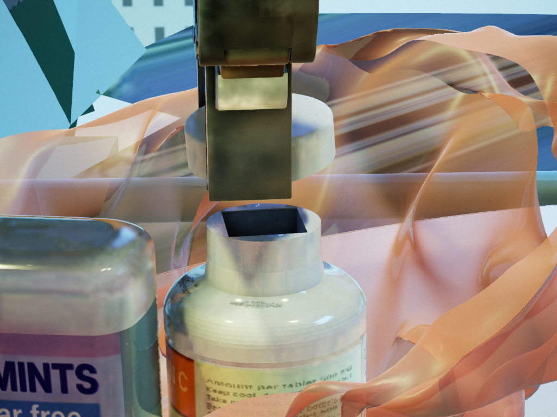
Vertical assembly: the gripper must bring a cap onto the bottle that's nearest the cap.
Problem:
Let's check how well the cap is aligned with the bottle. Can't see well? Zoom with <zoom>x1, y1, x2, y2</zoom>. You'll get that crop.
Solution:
<zoom>170, 100, 370, 300</zoom>
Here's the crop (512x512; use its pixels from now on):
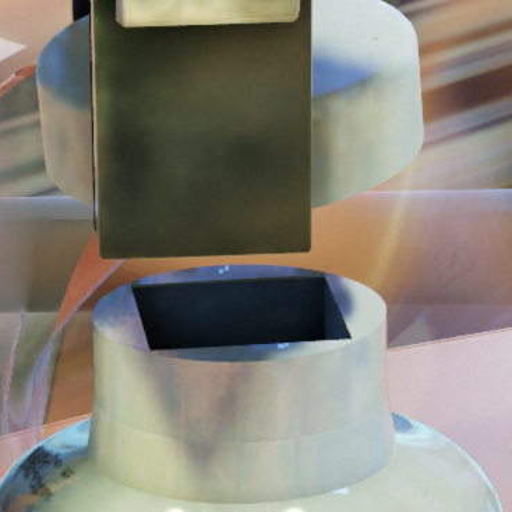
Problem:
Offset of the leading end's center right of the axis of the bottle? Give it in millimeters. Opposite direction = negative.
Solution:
-0.2
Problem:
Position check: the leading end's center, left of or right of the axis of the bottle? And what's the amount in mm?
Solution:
0.2 mm left
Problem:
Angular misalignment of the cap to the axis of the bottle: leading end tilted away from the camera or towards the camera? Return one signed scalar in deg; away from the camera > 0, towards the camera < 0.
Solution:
5
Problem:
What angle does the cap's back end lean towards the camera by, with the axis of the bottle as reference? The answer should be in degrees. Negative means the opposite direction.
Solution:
5
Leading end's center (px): [234, 145]
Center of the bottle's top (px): [239, 311]
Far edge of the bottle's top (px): [238, 263]
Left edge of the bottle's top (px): [90, 314]
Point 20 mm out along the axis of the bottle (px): [236, 130]
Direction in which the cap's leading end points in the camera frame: [0.08, 0.91, 0.41]
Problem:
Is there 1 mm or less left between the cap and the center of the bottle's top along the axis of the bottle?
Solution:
No
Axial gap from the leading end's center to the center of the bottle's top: 18.4 mm
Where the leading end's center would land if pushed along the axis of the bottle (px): [237, 311]
